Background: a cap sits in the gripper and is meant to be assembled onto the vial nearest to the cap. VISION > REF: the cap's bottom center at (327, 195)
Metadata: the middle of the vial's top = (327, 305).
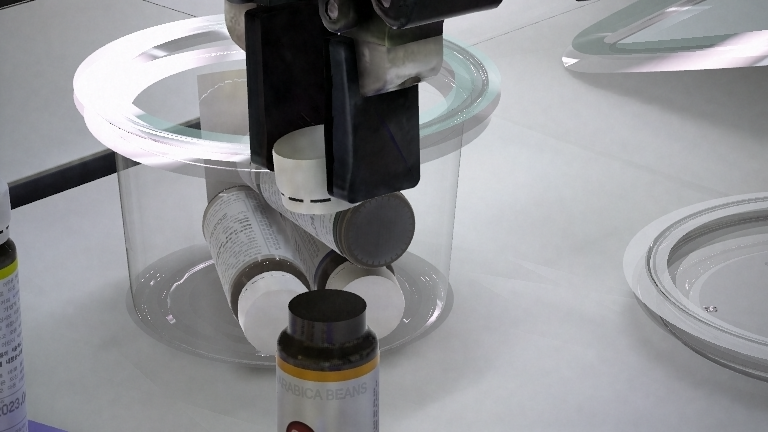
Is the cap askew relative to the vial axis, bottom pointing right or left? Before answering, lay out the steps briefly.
Bottom at (327, 195)
10 mm back along its center line: (321, 155)
If it were straight, that would be at (327, 154)
The difference has a component of 6.2 px left
At about 4.44 px/mm, that's 6.2 / 4.44 = 1.4 mm
Its rear end leans asin(1.4 / 10) = 8° that way, so its bottom points right
So: right
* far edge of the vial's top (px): (327, 288)
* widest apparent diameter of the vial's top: 79 px
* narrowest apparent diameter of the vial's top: 33 px
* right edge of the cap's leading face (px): (372, 189)
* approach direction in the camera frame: [-0.01, 0.92, 0.39]
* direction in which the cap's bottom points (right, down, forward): [0.13, 0.91, 0.39]
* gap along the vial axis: 27.5 mm
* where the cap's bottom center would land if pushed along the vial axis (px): (327, 305)
